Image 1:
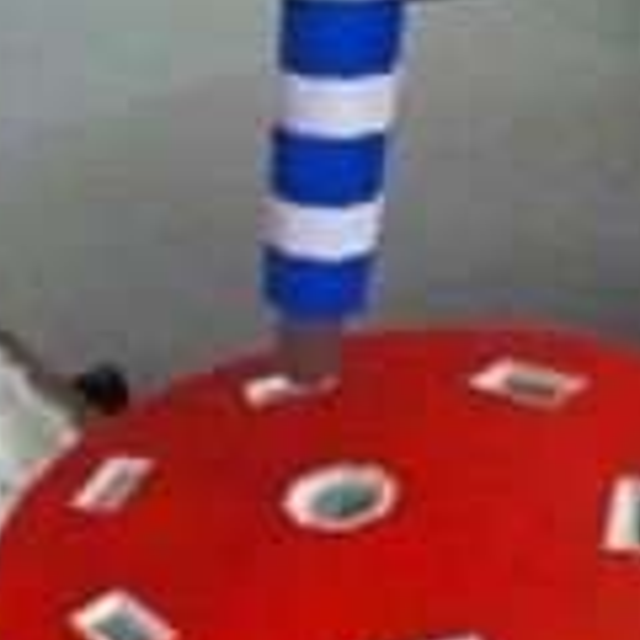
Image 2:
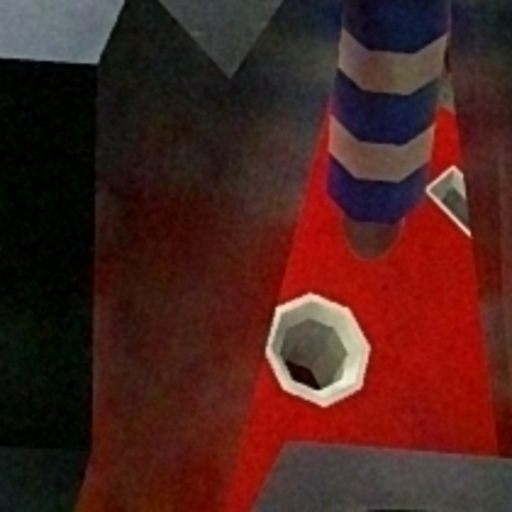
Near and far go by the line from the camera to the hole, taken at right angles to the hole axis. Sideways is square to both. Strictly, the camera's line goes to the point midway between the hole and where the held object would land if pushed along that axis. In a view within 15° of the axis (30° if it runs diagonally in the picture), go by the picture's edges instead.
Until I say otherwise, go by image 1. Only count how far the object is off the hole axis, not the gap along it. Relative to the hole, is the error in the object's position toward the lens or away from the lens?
Toward the lens
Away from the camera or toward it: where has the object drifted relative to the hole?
Toward it
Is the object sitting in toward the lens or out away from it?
in
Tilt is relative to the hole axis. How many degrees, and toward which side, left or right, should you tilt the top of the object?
15 degrees, left
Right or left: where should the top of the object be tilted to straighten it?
left
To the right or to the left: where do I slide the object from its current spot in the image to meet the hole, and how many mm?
To the right, 1 mm
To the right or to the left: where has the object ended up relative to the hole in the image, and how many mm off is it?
To the left, 1 mm
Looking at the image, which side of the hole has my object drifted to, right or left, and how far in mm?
Left, 1 mm
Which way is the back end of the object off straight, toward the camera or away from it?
Toward the camera, by 5°.
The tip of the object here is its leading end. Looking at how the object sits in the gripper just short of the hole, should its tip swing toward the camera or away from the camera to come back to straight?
Its tip should swing 5° toward the camera.
